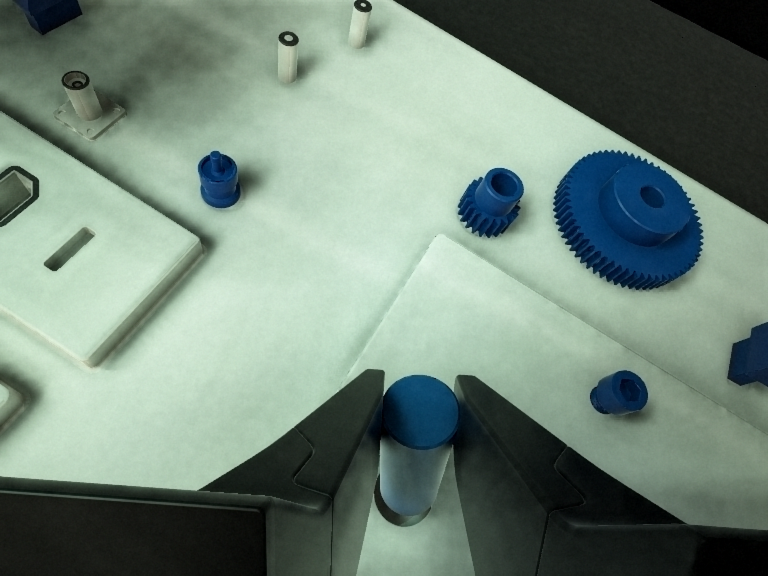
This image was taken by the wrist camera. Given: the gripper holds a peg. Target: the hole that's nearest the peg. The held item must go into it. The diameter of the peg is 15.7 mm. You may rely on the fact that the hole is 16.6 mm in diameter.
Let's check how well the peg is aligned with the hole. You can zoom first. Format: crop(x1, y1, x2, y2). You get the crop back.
crop(320, 376, 520, 576)
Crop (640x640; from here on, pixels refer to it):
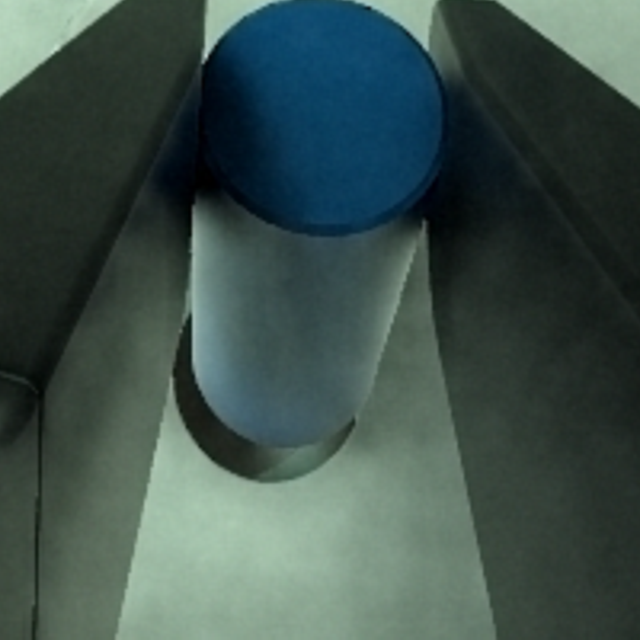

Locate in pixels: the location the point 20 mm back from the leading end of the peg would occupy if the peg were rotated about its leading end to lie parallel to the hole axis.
[351, 337]

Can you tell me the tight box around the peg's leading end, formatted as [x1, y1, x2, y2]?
[191, 259, 375, 449]

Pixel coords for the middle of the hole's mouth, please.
[270, 373]

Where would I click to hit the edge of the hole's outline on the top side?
[268, 270]

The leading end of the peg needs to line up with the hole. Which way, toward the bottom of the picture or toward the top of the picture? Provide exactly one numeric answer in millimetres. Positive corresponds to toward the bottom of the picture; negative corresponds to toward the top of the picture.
+2

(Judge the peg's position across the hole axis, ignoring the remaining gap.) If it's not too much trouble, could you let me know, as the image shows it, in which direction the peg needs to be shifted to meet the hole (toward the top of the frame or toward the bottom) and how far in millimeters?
Toward the bottom of the frame, 2 mm

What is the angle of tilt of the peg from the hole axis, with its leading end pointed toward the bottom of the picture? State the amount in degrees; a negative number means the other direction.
+14

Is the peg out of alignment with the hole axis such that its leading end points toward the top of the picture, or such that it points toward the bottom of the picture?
Down

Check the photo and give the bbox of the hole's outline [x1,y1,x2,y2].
[174, 271, 362, 481]

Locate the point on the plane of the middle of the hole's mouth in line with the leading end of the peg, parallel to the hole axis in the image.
[275, 353]

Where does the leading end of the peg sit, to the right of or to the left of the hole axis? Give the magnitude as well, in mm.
0 mm

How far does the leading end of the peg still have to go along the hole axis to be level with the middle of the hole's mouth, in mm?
Can't tell exactly when looking along the axis: probably 0 to 9 mm. A side view would help.

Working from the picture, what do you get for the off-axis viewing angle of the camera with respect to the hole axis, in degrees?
14

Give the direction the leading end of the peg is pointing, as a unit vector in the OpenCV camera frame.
[-0.01, 0.62, 0.79]

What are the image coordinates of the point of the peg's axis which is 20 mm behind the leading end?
[296, 270]

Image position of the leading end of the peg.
[283, 351]

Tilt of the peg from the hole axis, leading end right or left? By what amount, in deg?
11° right

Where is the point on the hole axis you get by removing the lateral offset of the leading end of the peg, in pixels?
[278, 372]

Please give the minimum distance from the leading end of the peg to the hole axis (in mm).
2
